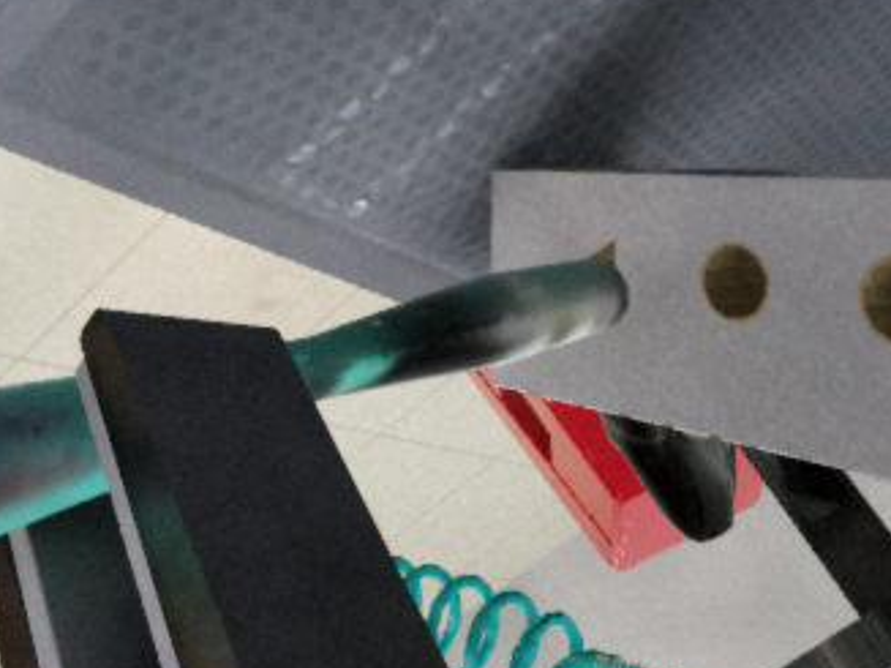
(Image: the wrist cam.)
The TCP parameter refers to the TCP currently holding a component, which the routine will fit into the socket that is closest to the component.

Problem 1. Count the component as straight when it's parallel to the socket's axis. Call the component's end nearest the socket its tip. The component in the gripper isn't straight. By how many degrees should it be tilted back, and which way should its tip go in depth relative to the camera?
18°, tip toward the camera
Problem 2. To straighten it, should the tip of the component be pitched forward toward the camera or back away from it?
The tip should be pitched forward toward the camera.
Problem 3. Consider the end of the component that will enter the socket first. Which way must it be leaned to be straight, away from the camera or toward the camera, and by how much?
Toward the camera, 18°
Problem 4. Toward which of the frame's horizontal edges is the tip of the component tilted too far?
Toward the top edge
